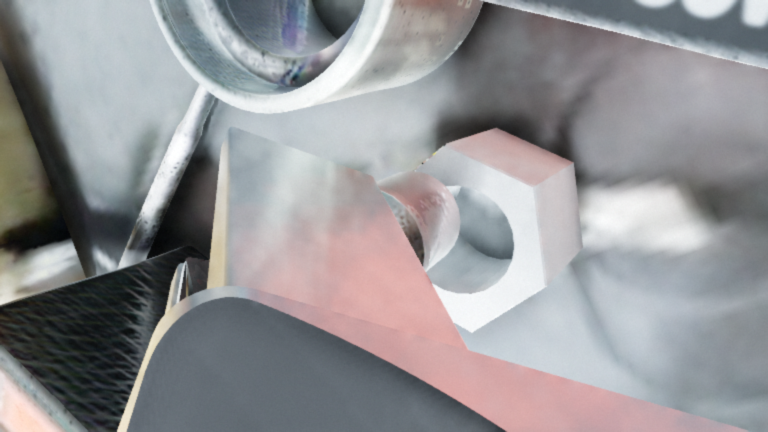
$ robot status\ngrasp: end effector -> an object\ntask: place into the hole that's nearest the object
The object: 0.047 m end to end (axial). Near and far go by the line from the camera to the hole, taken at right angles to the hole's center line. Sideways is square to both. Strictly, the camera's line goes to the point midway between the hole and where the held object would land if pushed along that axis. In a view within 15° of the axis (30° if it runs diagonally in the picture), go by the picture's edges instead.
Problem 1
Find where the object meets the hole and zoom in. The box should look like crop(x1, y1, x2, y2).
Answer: crop(280, 40, 620, 380)
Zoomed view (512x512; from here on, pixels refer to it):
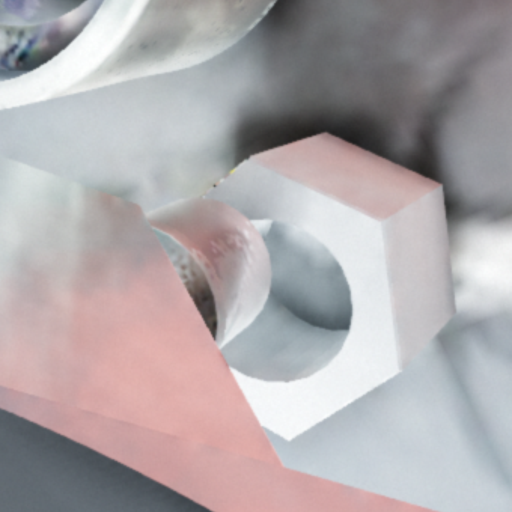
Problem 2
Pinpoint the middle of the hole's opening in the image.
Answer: (268, 302)
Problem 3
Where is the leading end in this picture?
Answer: (200, 269)
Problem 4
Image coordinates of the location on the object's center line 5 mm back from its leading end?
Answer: (185, 277)
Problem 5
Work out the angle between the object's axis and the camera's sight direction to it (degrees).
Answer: 25
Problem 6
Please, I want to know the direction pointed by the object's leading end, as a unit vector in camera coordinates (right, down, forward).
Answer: [0.40, -0.20, 0.90]
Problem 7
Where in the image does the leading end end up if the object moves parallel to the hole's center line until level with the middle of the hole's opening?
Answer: (233, 253)
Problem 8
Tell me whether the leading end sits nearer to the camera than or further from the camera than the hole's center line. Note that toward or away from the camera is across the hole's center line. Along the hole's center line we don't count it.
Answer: further
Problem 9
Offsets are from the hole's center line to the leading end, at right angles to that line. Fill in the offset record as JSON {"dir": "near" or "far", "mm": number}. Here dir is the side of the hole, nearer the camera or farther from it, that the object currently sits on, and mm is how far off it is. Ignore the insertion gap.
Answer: {"dir": "far", "mm": 1.0}
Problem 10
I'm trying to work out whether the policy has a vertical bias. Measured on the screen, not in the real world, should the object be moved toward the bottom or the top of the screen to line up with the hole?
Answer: Bottom
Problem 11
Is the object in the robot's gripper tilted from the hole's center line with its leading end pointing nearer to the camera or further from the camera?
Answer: further
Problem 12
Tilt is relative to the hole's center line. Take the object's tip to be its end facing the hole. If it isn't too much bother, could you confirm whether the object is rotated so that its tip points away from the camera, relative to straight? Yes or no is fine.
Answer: Yes
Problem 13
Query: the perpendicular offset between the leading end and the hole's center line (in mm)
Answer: 8.5
